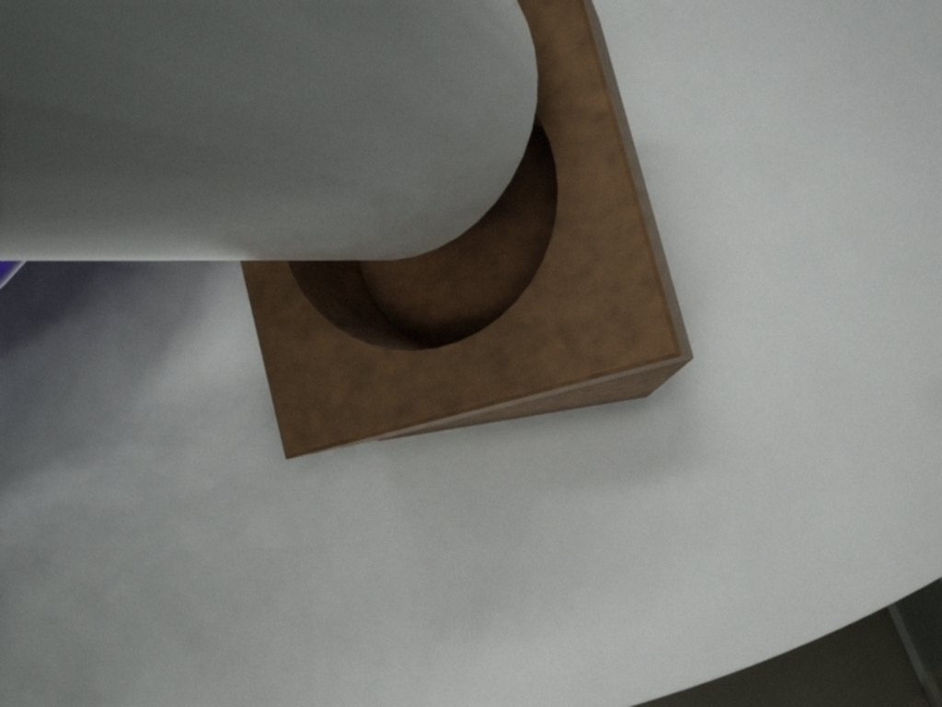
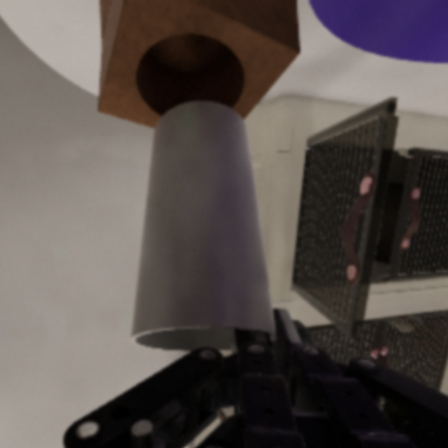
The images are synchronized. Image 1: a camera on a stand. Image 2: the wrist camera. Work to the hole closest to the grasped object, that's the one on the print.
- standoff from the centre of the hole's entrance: 24.6 mm
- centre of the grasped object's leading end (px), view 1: [385, 100]
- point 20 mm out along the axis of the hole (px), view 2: [190, 118]
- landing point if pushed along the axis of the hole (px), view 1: [436, 139]
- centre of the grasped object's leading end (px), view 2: [200, 140]
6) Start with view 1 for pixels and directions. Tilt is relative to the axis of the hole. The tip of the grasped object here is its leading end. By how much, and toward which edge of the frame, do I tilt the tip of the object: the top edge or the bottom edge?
3° toward the bottom edge
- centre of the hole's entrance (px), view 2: [190, 85]
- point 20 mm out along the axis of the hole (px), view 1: [367, 179]
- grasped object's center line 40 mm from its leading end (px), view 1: [224, 19]
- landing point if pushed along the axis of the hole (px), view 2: [200, 101]
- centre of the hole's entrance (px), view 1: [410, 201]
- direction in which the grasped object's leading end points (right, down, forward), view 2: [-0.01, -0.96, 0.29]
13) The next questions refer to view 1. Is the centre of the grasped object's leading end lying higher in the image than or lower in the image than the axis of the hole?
higher
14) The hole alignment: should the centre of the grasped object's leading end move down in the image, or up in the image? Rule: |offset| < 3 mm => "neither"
down
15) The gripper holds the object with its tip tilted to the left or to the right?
The tip is tilted to the right.
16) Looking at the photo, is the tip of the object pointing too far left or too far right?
It's pointing too far right.
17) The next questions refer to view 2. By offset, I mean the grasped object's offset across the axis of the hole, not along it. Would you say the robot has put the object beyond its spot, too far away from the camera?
Yes
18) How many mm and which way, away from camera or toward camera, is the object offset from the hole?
11.5 mm away from the camera.
